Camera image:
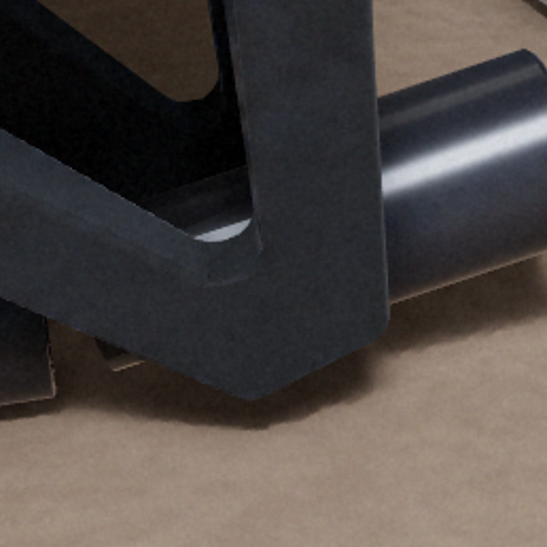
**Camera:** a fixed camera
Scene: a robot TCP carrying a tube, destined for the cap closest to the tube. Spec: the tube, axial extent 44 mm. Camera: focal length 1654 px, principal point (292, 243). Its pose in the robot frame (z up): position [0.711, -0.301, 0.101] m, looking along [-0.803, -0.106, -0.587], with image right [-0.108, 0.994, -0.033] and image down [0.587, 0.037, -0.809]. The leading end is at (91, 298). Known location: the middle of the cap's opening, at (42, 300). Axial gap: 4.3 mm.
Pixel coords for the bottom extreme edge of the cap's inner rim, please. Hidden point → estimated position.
(54, 385)
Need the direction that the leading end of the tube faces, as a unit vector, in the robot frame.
[0.27, -0.93, -0.24]
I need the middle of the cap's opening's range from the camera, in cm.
15.2 cm
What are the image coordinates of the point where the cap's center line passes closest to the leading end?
(90, 294)
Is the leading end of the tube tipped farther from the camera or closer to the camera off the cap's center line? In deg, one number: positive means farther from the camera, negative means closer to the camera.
9
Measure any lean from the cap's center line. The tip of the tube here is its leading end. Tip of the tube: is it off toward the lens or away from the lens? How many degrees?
Away from the lens, 9°
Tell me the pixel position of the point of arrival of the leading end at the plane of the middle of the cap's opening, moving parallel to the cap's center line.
(42, 305)
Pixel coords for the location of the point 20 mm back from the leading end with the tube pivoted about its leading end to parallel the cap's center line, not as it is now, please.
(312, 266)
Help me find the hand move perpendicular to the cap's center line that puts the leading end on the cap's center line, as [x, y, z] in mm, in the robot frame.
[-4.0, -1.2, -2.7]
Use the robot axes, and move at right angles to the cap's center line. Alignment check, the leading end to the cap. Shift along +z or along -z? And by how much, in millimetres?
2.7 mm -z
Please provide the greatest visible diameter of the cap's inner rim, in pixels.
170
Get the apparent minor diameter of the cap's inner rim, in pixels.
3
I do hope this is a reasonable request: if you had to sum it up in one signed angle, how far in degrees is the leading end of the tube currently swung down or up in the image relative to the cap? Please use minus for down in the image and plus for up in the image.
-10°
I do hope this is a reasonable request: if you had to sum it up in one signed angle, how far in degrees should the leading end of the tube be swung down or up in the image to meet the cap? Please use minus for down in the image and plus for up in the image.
+10°
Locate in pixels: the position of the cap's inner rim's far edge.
(44, 300)
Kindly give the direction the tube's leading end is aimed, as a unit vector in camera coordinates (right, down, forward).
[-0.95, 0.32, 0.02]
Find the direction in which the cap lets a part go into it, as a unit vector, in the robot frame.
[0.30, -0.96, 0.00]
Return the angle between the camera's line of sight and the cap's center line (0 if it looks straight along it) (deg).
89
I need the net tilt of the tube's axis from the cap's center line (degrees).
14
